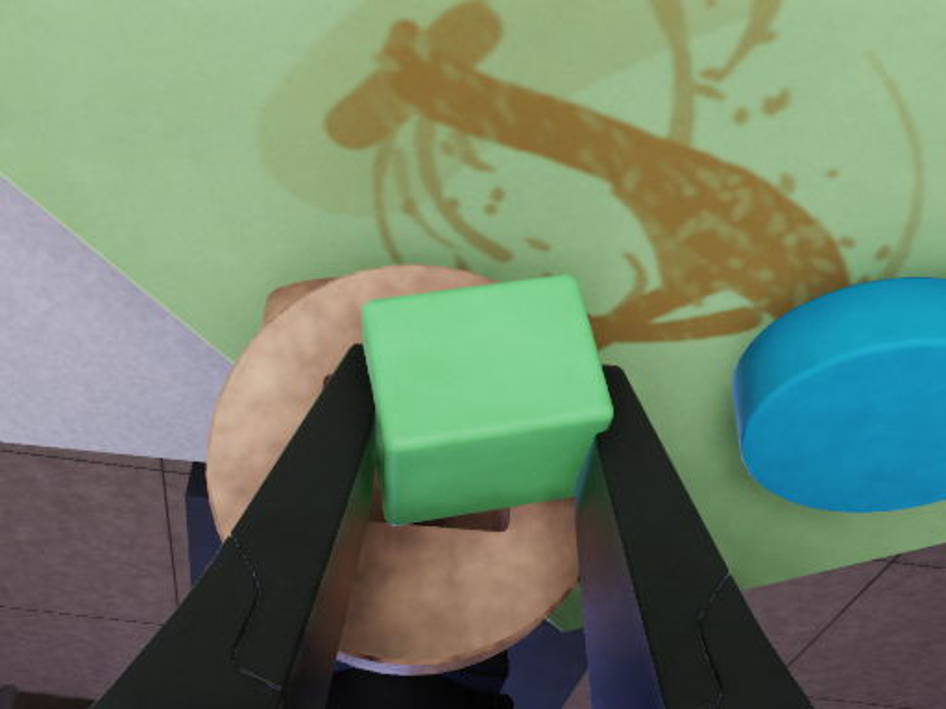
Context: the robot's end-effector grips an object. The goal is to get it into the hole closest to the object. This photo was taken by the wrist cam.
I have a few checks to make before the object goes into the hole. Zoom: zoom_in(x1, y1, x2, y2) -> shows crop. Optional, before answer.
zoom_in(190, 200, 670, 680)
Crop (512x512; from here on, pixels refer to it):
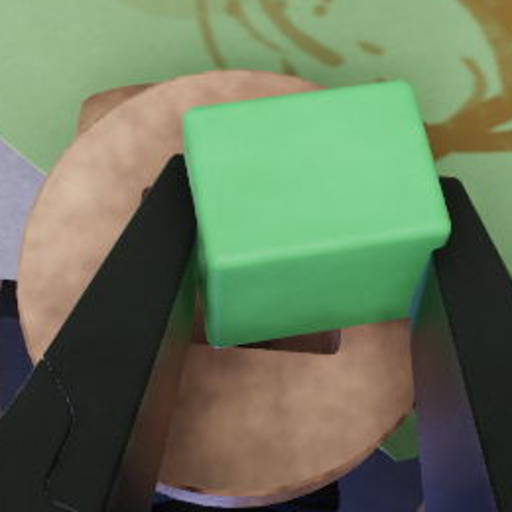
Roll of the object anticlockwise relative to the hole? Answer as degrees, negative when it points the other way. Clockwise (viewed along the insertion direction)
15
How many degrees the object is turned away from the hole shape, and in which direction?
15° counterclockwise
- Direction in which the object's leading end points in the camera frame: [-0.07, 0.47, 0.88]
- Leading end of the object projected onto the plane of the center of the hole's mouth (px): (298, 267)
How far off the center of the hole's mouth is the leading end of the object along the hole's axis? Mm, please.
Unclear from nearly end-on: about 0 to 16 mm. A look from the side would settle it.
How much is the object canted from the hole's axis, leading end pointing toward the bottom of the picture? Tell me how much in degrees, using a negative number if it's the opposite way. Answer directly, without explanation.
8
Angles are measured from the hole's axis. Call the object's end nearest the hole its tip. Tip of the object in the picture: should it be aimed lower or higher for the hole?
higher
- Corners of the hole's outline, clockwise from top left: (142, 185), (348, 202), (339, 355), (123, 338)
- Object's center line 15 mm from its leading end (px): (307, 213)
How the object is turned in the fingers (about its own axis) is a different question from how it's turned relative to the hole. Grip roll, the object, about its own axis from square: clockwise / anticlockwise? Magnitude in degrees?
14° anticlockwise
